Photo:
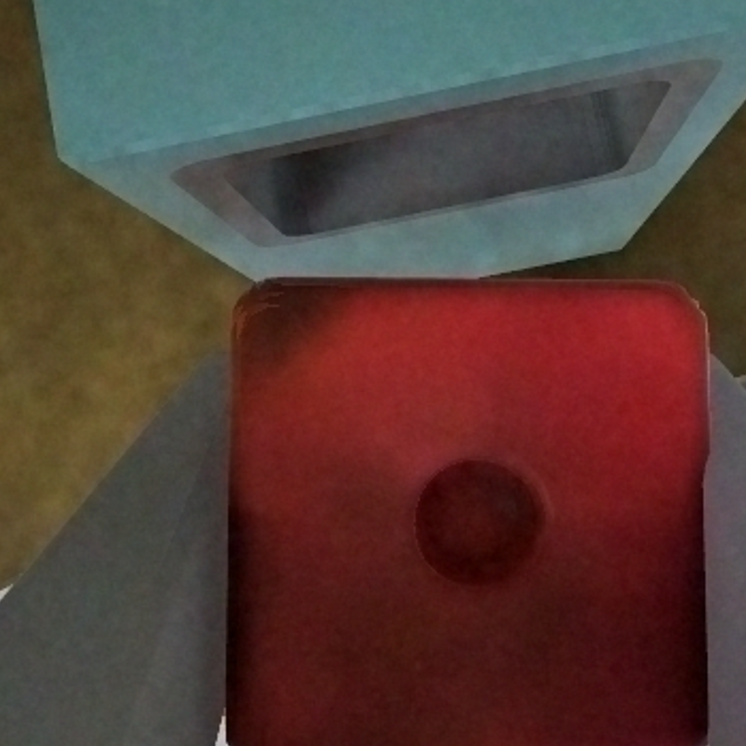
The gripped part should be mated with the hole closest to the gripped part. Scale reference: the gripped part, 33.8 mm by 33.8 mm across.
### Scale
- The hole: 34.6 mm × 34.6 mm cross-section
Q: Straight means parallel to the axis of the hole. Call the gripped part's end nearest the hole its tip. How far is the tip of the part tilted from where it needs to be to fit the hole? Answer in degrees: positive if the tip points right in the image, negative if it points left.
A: +11°
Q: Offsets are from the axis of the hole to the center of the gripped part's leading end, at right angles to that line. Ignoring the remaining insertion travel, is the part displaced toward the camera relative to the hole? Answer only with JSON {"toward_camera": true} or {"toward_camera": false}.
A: {"toward_camera": true}
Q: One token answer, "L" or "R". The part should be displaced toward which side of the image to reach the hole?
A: R
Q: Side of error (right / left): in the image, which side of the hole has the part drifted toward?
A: Left
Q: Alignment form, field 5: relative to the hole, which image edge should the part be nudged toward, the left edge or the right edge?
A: Right edge
